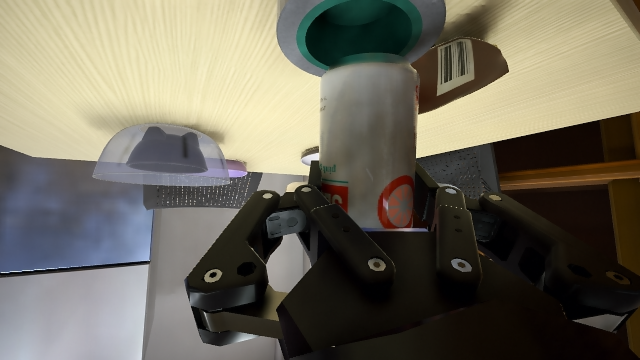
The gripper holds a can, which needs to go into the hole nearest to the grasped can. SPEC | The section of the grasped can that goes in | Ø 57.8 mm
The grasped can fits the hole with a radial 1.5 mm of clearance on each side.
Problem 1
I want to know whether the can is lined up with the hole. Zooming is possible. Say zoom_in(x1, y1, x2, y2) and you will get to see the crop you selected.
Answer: zoom_in(220, 0, 530, 310)
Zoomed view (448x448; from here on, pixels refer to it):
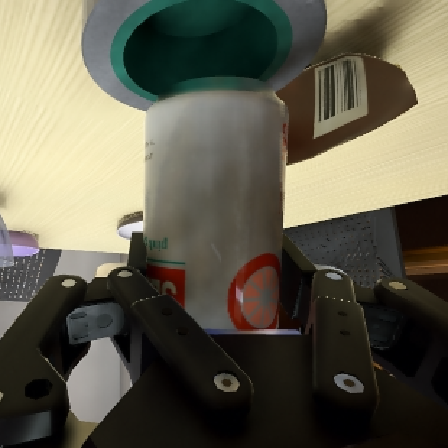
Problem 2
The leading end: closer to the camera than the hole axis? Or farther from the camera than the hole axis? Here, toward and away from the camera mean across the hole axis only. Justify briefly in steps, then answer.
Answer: Leading end at [214, 97], hole at [198, 60]
Gap along the axis ≈ 13.7 mm
Pushed straight in, it lands at [213, 65]
Its miss has a component of 7.4 px farther from the camera
Scale that way ≈ 1.55 px/mm
Offset = 7.4 / 1.55 = 4.8 mm
So: Farther
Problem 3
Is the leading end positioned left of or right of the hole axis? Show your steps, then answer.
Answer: Leading end at [214, 97], hole at [198, 60]
Gap along the axis ≈ 13.7 mm
Pushed straight in, it lands at [213, 65]
Its miss has a component of 15.1 px right
Scale that way ≈ 2.49 px/mm
Offset = 15.1 / 2.49 = 6.1 mm
So: Right
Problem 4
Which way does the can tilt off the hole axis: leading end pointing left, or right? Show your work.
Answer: Leading end at [214, 97]
50 mm back along its center line: [210, 219]
If it were straight, that would be at [217, 216]
The difference has a component of 6.5 px left
At about 2.48 px/mm, that's 6.5 / 2.48 = 2.6 mm
Its back end leans asin(2.6 / 50) = 3° that way, so its leading end points right
So: Right
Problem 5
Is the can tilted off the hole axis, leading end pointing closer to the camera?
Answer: Yes
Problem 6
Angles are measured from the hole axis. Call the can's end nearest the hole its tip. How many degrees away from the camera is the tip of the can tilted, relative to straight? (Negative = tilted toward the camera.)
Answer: -12°
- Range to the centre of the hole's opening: 17.0 cm
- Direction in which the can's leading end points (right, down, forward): [0.01, -0.99, -0.11]
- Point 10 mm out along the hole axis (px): [198, 83]
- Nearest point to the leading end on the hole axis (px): [198, 92]
